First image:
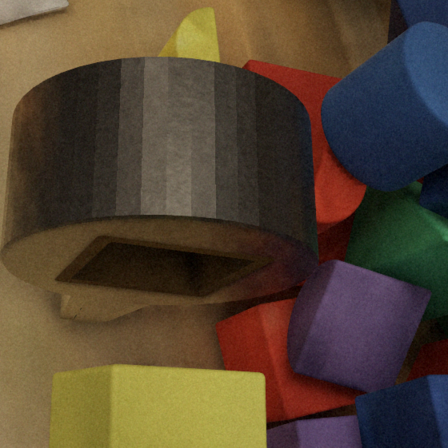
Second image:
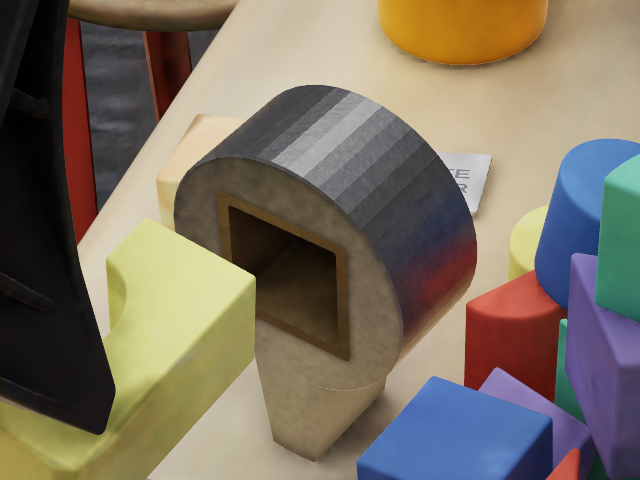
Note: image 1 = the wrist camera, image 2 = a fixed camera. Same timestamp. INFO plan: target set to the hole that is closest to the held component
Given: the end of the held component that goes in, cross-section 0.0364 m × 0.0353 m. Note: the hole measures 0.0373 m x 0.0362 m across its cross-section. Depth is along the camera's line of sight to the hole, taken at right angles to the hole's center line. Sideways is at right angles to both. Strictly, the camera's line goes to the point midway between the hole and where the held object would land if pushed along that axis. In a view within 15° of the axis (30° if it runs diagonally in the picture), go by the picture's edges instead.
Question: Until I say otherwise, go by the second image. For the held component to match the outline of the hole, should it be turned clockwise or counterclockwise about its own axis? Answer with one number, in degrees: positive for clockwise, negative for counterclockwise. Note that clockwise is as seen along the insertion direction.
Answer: -7
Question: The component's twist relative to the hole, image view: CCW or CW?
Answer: CW
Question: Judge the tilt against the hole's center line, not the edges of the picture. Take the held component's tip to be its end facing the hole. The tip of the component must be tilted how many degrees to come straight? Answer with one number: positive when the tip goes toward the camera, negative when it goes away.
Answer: -2°
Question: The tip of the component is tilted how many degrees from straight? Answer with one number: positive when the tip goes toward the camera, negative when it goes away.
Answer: +2°
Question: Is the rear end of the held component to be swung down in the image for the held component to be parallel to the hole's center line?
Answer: no
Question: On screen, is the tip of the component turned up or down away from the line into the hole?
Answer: up
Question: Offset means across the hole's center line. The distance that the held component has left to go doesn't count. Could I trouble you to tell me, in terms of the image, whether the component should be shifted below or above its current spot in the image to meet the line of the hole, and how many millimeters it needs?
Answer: Below, 13.1 mm
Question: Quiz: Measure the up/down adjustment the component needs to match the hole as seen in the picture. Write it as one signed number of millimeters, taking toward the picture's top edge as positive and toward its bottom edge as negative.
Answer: -13.1 mm
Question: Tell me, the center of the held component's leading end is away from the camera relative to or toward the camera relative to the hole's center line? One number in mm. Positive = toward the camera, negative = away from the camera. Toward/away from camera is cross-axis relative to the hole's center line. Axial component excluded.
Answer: 8.3
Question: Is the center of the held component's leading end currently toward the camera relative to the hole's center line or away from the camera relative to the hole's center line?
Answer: toward
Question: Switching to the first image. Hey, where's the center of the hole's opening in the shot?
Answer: (158, 270)
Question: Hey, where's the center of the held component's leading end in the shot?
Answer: (154, 372)
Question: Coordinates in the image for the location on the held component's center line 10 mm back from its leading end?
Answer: (153, 417)
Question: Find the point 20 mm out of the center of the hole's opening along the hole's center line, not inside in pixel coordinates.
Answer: (156, 347)
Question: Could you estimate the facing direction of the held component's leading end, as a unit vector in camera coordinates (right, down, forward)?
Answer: [0.02, -0.96, 0.27]
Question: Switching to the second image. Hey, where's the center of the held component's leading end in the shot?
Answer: (202, 287)
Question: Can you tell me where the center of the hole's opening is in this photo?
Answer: (283, 276)
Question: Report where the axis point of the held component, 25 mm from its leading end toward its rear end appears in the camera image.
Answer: (145, 346)
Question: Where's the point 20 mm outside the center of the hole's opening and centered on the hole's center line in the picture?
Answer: (240, 317)
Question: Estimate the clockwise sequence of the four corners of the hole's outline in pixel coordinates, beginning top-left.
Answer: (227, 204), (335, 253), (338, 348), (234, 298)
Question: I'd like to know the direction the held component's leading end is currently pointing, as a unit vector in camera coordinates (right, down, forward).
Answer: [0.56, -0.60, 0.57]
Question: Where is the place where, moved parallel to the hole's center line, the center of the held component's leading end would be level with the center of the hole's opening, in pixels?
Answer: (264, 230)
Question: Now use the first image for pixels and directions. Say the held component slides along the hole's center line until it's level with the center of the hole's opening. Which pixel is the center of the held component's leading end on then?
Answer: (156, 252)
